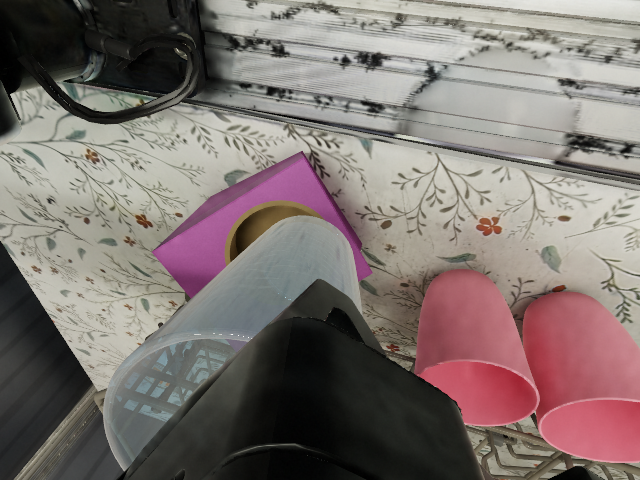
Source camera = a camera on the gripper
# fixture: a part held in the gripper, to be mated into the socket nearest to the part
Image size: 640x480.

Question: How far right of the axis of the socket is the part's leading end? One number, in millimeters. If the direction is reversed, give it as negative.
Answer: 15.8

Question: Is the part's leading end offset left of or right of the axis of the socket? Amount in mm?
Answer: 15.8 mm right

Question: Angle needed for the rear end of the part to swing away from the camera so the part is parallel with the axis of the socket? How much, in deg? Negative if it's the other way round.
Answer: -1

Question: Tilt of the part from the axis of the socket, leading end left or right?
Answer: Right

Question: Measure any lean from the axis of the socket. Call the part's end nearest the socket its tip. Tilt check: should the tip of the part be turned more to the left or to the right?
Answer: left
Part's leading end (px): (305, 261)
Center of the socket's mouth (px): (281, 255)
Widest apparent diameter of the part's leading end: 97 px
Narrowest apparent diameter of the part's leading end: 88 px
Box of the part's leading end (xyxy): [258, 214, 354, 304]
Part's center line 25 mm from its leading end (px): (299, 278)
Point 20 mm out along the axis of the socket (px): (282, 265)
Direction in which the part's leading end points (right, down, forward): [0.10, -0.34, 0.93]
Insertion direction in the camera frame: [-0.11, -0.31, 0.95]
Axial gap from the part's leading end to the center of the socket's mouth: 14.9 mm
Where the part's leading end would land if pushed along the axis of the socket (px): (303, 254)
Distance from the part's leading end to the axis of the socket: 15.8 mm
